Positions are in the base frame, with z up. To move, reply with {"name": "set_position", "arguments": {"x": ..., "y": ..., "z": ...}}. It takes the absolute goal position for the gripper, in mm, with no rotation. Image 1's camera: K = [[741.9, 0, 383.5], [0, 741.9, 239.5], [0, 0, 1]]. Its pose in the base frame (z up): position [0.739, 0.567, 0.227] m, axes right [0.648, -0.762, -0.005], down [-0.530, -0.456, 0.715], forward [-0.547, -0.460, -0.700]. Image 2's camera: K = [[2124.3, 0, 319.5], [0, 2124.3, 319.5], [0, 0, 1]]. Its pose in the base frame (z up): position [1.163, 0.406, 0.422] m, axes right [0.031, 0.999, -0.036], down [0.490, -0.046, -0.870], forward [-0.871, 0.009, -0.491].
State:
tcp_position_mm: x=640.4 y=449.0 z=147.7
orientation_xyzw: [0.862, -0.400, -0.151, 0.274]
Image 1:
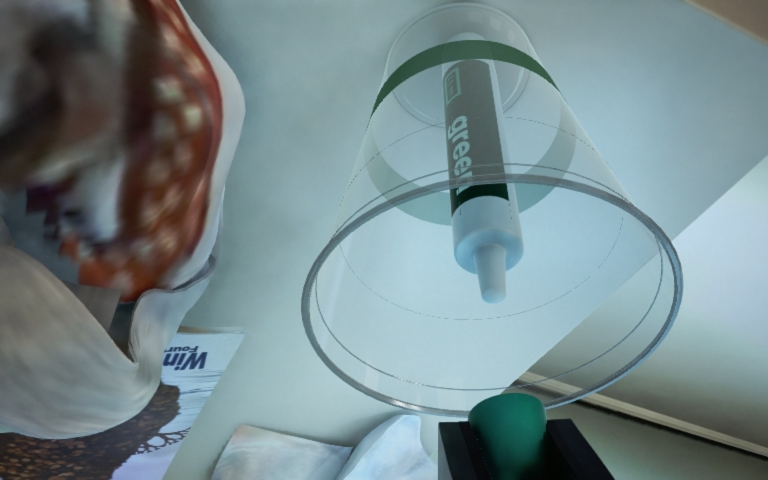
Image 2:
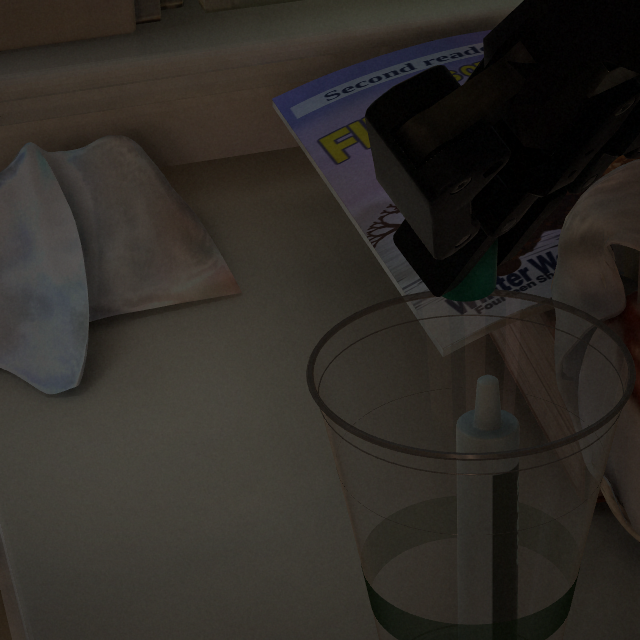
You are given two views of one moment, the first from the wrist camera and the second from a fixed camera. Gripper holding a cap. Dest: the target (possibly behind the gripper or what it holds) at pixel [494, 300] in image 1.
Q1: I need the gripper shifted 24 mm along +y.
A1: {"name": "set_position", "arguments": {"x": 640.4, "y": 473.0, "z": 147.7}}
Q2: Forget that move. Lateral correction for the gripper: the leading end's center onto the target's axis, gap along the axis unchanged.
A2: {"name": "set_position", "arguments": {"x": 646.1, "y": 454.7, "z": 147.7}}
